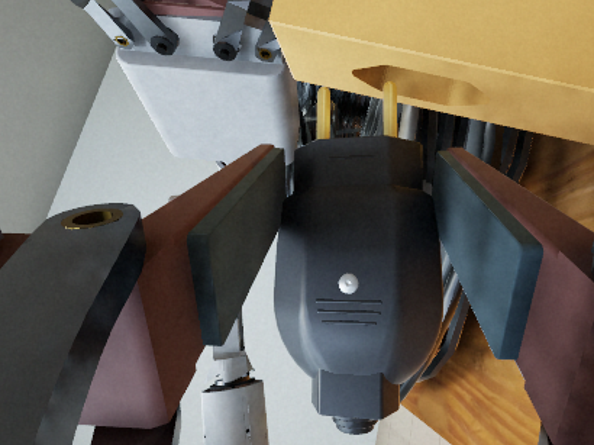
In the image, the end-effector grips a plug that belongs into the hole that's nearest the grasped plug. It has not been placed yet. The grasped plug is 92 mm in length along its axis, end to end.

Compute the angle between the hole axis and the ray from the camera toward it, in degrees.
69
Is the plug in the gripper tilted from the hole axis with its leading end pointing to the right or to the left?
left
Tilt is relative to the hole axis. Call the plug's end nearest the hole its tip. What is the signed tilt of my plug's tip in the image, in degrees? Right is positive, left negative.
-13°
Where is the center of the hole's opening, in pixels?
(420, 87)
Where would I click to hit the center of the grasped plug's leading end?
(356, 85)
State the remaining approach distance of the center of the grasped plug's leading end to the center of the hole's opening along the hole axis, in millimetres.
5 mm
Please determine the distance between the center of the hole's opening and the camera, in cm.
12.0 cm
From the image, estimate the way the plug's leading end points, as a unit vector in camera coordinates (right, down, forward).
[0.01, -0.99, 0.13]
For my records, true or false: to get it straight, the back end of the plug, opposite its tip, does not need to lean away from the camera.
False
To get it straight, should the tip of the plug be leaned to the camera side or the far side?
Lean it 8° to the camera side.
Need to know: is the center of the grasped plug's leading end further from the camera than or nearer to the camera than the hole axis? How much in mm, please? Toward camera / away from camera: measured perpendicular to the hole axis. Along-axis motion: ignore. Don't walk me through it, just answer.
4 mm nearer
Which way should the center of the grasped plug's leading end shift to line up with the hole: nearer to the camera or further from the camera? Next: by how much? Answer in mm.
4 mm further
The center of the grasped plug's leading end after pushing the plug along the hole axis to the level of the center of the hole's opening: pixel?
(359, 69)
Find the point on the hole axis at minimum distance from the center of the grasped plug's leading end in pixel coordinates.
(416, 102)
